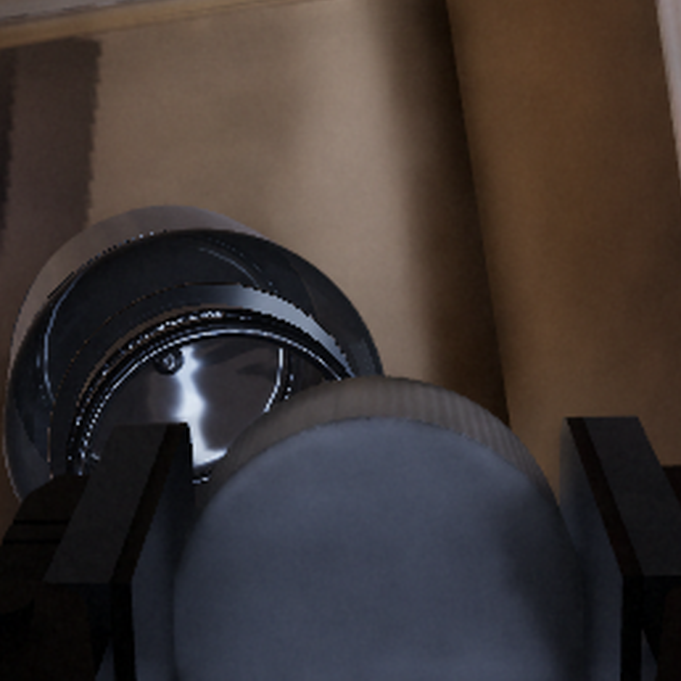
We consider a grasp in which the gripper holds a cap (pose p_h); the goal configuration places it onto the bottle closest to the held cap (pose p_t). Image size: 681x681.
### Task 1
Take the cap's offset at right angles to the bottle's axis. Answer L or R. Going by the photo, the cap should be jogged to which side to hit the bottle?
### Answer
L

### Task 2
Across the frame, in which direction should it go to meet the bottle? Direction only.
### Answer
left

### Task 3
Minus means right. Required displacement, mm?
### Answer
13.1 mm

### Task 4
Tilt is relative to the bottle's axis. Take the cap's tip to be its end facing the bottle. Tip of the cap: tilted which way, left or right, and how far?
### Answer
12° to the right

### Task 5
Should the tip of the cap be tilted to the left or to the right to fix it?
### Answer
The tip should be tilted to the left.

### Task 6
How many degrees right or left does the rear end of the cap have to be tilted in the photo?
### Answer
12° right.

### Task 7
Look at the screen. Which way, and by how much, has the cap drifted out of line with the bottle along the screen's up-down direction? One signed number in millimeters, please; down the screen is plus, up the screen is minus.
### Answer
+6.1 mm

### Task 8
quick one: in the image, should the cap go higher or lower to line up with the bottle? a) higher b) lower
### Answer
a
